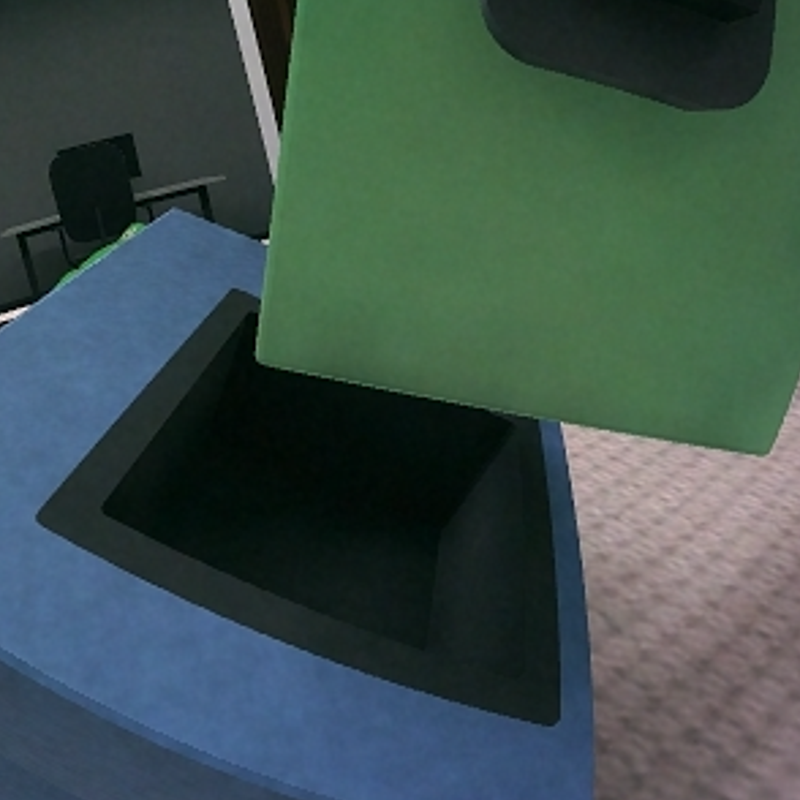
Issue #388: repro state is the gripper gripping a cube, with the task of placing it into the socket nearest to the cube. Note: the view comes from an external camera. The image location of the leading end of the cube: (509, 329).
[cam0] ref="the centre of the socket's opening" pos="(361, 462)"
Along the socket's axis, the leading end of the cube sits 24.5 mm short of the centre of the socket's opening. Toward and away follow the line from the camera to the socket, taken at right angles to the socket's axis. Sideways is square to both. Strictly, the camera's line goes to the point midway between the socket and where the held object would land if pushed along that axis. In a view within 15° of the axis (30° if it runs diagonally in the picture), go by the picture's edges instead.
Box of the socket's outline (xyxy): [98, 308, 525, 683]
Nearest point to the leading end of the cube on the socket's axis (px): (441, 314)
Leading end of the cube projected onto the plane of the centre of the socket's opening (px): (425, 468)
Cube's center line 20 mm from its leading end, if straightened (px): (585, 183)
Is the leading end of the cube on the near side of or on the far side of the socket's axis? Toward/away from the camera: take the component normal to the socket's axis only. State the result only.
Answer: Far side
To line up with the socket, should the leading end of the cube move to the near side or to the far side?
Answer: Near side
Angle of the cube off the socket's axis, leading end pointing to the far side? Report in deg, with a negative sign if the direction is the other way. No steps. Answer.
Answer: -5.7
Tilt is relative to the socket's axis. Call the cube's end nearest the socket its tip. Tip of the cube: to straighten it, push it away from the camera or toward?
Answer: Away
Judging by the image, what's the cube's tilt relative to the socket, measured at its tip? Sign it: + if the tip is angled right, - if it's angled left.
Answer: 15.8°
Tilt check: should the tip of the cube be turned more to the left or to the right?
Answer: left
